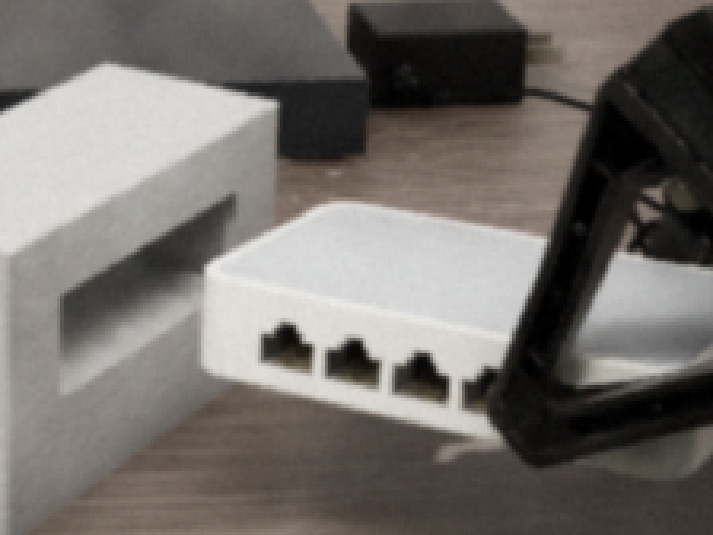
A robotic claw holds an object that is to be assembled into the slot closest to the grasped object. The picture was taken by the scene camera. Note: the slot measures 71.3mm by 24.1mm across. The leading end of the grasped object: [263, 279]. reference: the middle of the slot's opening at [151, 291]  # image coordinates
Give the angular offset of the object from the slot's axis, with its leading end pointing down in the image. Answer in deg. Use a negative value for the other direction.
3
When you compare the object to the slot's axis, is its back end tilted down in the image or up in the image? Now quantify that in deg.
3 deg up
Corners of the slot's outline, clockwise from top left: [60, 295], [236, 191], [232, 287], [60, 400]
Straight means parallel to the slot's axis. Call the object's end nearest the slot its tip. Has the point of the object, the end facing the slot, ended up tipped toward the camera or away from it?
Toward the camera
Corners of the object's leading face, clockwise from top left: [198, 267], [327, 200], [322, 290], [193, 366]
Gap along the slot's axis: 24.4 mm
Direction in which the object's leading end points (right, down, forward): [-0.84, -0.15, 0.53]
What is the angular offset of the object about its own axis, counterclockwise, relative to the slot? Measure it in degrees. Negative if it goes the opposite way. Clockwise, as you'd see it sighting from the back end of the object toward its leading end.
-6
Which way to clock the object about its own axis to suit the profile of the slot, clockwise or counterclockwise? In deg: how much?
6 deg counterclockwise
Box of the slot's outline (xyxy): [60, 191, 236, 400]
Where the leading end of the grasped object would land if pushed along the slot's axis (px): [168, 253]
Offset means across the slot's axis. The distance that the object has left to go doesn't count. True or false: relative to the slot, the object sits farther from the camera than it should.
True
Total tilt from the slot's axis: 4 deg
